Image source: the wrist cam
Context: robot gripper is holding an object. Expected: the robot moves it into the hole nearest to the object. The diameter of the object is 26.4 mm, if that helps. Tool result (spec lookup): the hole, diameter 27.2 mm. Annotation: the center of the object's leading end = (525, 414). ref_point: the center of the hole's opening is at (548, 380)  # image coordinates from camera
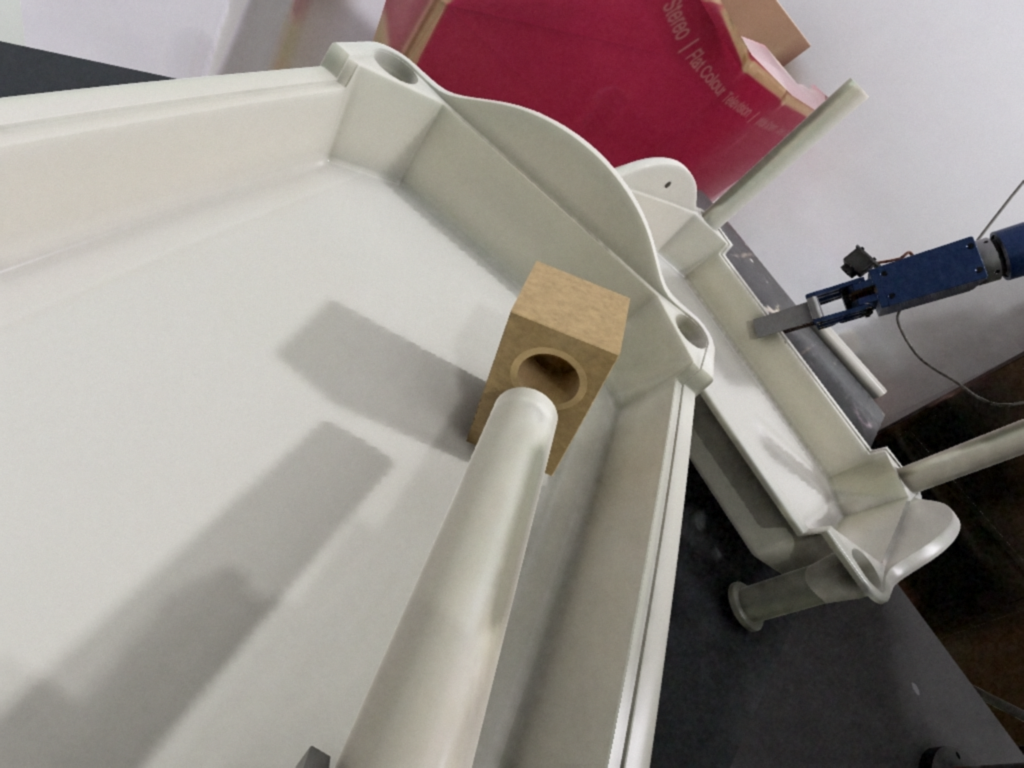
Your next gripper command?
Swing the object's rear end 7.5° further from the camera, pivoting on its leading end. Move the object 4.1 mm to the right and 5.4 mm nearer to the camera. Then guide it straight in.
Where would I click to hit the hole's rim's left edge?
(518, 369)
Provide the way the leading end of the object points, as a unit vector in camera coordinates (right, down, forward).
[0.21, -0.51, 0.83]
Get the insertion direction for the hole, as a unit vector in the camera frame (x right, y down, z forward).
[0.26, -0.61, 0.75]
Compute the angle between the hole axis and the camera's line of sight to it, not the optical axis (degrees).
39.6°
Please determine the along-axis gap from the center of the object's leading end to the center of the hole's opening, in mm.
18.9 mm
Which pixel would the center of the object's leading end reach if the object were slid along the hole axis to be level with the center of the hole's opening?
(535, 386)
